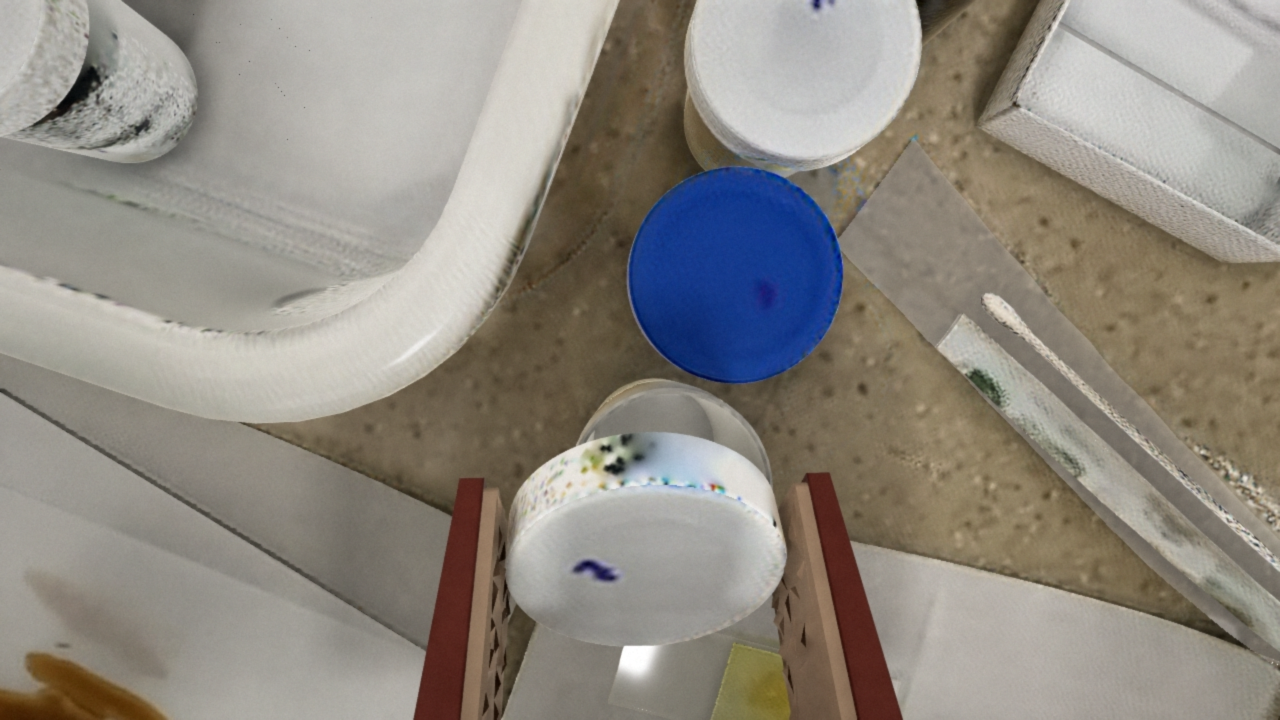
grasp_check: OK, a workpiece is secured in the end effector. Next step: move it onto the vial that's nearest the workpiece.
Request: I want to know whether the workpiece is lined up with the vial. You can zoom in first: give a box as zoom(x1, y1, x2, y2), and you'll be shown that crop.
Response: zoom(350, 240, 830, 720)
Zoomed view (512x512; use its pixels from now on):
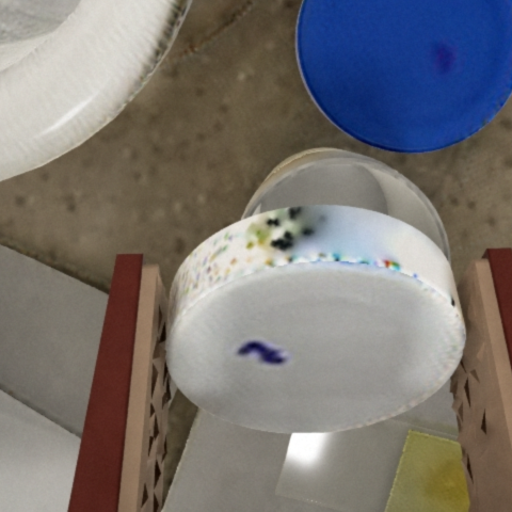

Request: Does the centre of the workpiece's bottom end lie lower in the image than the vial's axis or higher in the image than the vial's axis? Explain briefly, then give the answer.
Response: Leading end at (312, 302), vial at (342, 267)
Gap along the axis ≈ 17.9 mm
Pushed straight on, it lands at (307, 272)
Its miss has a component of 4.0 px toward the bottom of the picture
Scale that way ≈ 5.62 px/mm
Offset = 4.0 / 5.62 = 0.7 mm
Answer: lower

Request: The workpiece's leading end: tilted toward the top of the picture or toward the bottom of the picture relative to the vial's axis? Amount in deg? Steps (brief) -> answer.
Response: Leading end at (312, 302)
10 mm back along its center line: (317, 360)
If it were straight, that would be at (316, 324)
The difference has a component of 41.4 px toward the bottom of the picture
At about 7.04 px/mm, that's 41.4 / 7.04 = 5.9 mm
Its rear end leans asin(5.9 / 10) = 36° that way, so its leading end points toward the top of the picture
Answer: up, 36°

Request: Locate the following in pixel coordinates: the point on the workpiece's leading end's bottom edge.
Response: (307, 380)

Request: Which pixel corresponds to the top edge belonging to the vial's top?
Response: (342, 157)

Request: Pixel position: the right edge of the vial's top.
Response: (452, 266)

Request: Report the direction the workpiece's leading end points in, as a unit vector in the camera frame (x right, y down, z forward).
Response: [-0.06, -0.64, 0.77]

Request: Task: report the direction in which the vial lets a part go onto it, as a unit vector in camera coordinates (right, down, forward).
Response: [-0.05, -0.06, 1.00]

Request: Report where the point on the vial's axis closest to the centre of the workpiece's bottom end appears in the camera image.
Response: (353, 297)
